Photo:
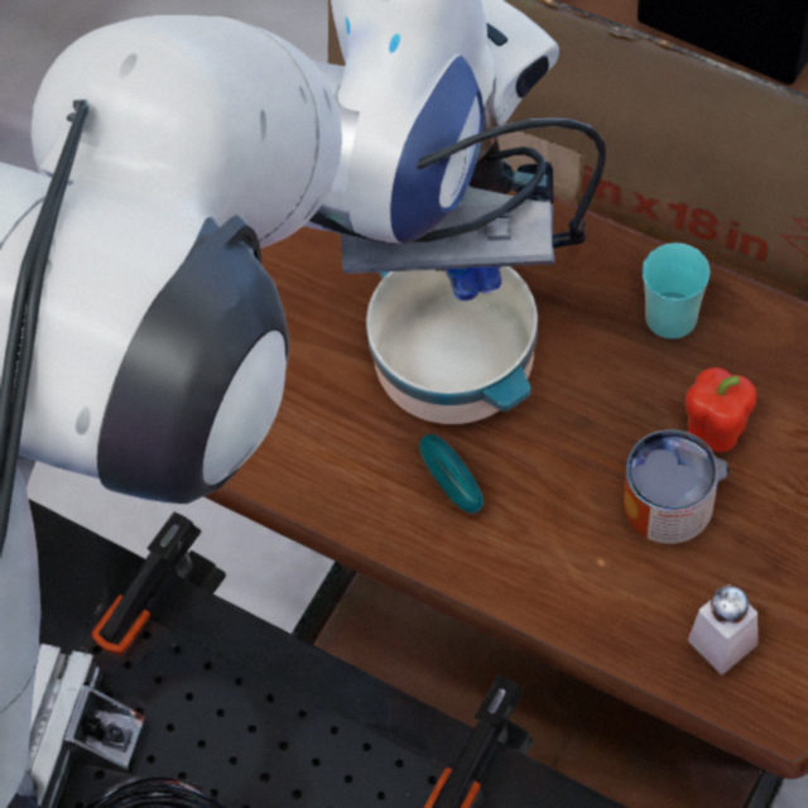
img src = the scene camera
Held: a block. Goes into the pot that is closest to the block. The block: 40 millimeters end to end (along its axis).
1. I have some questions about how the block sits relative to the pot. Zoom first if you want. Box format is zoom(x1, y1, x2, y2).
zoom(340, 130, 680, 470)
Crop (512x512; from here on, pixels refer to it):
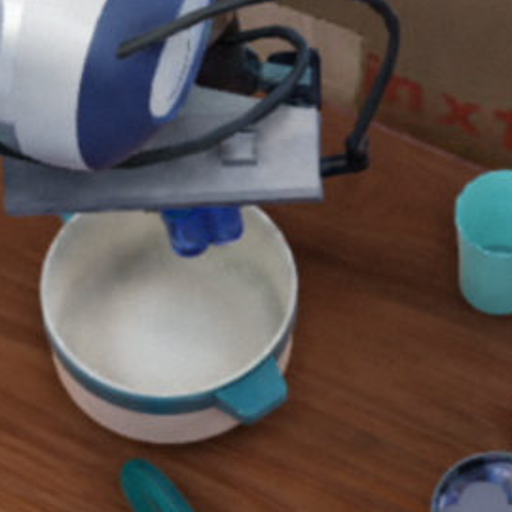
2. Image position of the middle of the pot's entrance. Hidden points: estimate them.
(168, 284)
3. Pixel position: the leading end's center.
(201, 219)
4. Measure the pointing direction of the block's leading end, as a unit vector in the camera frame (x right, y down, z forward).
[0.15, 0.42, 0.90]
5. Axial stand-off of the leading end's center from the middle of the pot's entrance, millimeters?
18.6 mm
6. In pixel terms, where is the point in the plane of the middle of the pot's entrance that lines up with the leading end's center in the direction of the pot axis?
(202, 240)
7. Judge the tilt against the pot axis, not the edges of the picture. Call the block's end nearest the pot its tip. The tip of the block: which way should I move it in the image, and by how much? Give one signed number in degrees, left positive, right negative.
5°
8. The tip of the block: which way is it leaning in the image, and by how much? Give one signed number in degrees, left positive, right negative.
-5°
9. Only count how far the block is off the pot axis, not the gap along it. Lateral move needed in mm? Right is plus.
-18.1 mm
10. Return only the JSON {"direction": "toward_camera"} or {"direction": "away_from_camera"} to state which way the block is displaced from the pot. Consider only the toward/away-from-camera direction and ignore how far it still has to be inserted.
{"direction": "away_from_camera"}
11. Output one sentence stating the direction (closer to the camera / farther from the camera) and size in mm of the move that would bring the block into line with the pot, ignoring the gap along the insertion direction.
Move it 23.8 mm closer to the camera.
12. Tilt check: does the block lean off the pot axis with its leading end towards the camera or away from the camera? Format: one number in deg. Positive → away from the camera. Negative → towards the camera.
4
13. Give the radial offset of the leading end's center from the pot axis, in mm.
29.9 mm
